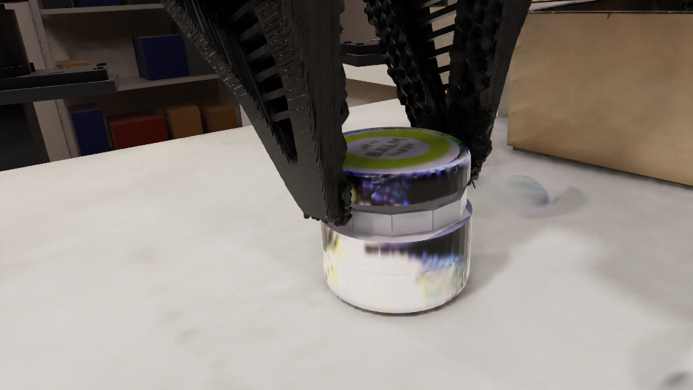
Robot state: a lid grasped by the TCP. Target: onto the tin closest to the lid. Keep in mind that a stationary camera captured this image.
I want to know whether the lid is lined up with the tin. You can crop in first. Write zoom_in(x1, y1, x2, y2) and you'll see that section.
zoom_in(300, 60, 560, 320)
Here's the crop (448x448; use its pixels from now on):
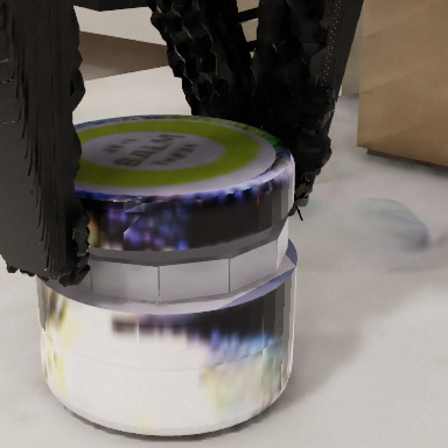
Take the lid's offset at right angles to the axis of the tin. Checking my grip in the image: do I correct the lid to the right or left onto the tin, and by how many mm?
Right, 1.4 mm
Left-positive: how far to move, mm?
-1.4 mm
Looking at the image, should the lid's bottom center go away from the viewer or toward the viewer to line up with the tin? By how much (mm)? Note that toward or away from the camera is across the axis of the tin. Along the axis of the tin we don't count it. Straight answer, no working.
toward, 2.1 mm
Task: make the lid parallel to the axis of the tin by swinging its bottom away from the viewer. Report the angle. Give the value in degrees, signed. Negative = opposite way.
-1
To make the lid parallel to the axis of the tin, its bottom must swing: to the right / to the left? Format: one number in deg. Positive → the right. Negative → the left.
1
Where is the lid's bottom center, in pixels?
(153, 195)
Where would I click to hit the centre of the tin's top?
(162, 216)
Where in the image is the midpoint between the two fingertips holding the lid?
(167, 239)
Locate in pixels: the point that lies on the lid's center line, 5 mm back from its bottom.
(152, 162)
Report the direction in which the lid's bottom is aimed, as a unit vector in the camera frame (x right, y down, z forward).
[0.05, 0.92, 0.38]
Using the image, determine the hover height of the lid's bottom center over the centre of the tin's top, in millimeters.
2.5 mm
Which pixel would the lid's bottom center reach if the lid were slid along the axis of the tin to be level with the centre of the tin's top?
(153, 211)
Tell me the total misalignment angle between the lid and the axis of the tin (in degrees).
1°
